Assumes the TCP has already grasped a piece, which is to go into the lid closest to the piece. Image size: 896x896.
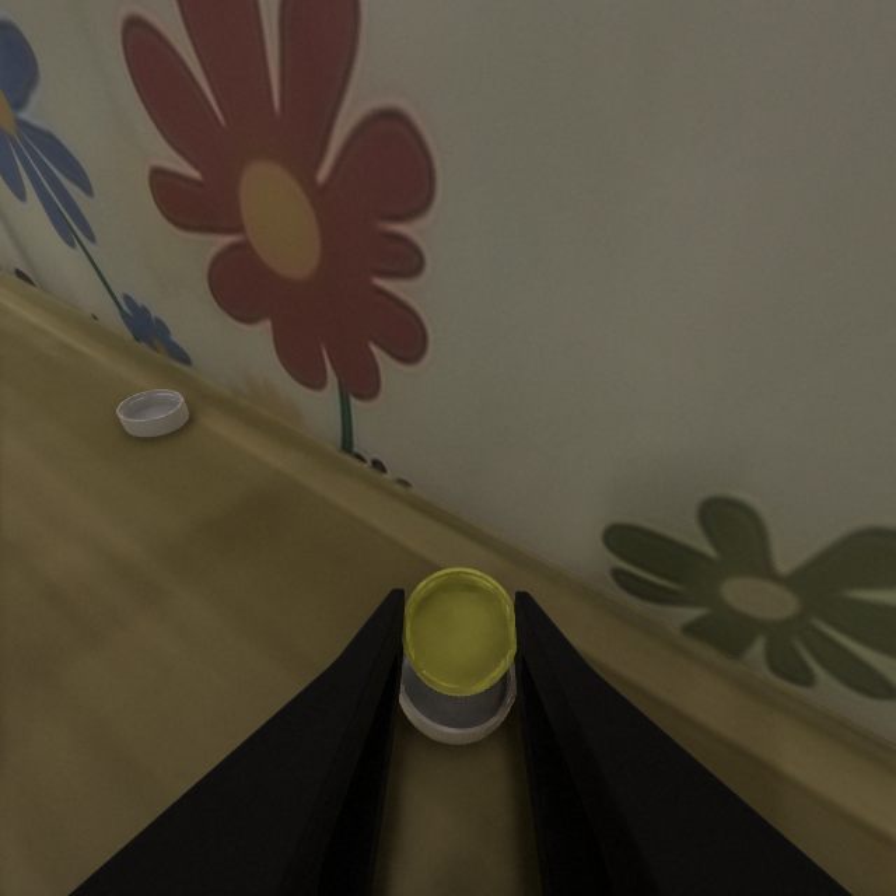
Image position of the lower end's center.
[459, 634]

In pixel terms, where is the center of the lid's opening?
[457, 660]

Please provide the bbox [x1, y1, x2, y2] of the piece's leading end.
[404, 579, 513, 697]

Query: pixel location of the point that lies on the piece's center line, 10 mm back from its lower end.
[459, 625]

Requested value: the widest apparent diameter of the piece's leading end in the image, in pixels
118

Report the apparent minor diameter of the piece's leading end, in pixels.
108

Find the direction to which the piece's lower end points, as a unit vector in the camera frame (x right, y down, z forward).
[0.00, 0.58, 0.82]

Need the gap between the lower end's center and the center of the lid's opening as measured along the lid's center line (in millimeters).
23.7

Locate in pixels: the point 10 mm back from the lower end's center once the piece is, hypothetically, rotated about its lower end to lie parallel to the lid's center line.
[462, 615]

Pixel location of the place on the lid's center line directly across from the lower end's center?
[465, 622]

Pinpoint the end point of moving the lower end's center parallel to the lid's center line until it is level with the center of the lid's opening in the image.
[452, 671]

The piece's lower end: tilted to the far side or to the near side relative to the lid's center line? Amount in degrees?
16° to the far side

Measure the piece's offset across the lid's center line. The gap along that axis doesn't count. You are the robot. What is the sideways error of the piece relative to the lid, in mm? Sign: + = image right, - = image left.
-1.1 mm

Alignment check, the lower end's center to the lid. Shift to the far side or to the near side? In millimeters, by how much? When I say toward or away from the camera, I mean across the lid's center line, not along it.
3.7 mm to the far side

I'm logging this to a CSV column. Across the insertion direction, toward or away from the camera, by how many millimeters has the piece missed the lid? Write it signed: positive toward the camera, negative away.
3.7
